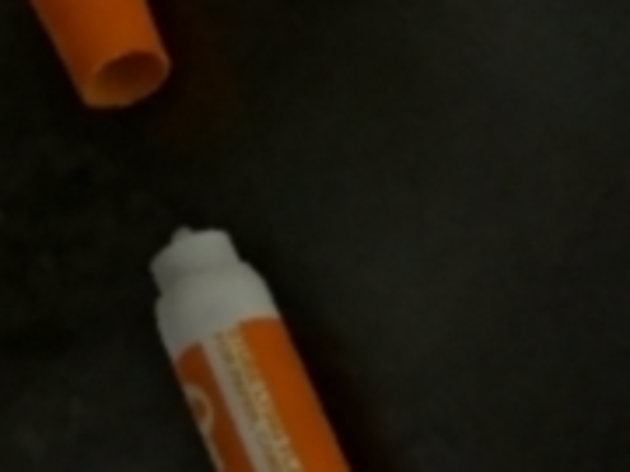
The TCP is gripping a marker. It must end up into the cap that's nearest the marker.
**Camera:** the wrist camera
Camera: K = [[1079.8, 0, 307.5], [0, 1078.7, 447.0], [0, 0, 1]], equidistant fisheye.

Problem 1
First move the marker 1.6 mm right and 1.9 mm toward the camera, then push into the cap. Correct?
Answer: Yes. It's already straight, so go ahead.
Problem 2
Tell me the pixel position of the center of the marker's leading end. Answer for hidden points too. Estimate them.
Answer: (180, 229)
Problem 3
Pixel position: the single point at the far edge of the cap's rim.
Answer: (133, 99)
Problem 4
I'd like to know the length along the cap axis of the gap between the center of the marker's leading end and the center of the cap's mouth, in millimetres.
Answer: 27.0 mm
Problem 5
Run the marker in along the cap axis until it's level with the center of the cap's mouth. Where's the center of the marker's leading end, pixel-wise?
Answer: (118, 89)
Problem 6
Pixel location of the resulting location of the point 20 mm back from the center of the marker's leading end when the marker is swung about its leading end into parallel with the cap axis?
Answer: (231, 346)
